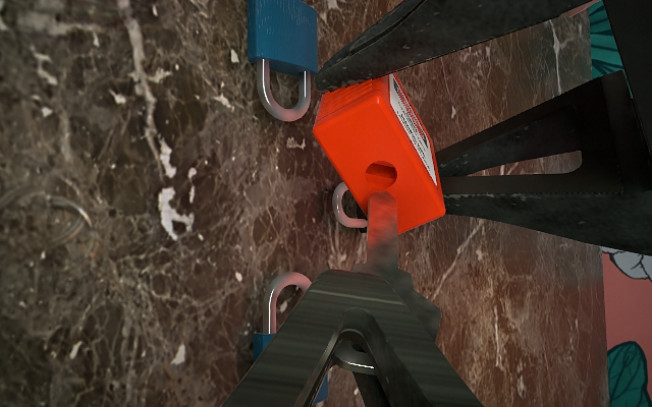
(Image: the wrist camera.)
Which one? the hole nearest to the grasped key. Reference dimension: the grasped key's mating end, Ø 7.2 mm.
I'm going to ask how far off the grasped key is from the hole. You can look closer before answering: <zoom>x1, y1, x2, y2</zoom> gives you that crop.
<zoom>280, 120, 450, 290</zoom>
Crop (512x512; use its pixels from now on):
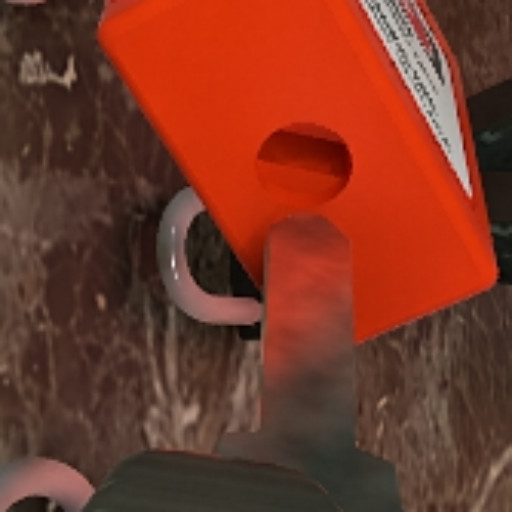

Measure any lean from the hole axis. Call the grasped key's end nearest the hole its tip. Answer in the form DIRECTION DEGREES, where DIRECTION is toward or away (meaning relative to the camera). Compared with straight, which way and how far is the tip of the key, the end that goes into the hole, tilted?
toward 4

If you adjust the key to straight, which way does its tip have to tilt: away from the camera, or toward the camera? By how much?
Away from the camera, 4 degrees
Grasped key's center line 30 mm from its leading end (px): [306, 461]
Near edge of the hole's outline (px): [303, 122]

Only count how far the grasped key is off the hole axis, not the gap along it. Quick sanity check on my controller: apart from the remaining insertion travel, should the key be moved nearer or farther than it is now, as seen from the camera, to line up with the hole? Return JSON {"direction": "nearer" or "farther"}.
{"direction": "nearer"}

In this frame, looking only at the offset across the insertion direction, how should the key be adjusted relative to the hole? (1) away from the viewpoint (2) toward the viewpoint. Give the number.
2
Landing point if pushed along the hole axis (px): [308, 213]
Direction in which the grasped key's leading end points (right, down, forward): [0.09, -0.58, 0.81]
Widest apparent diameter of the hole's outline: 97 px
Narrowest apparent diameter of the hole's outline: 84 px

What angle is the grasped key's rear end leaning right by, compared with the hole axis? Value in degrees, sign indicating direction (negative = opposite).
0
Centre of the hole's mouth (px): [303, 165]
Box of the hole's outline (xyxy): [255, 122, 352, 207]
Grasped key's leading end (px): [308, 223]
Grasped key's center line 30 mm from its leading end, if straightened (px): [309, 439]
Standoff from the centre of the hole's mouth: 1.6 mm
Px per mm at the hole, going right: 11.6
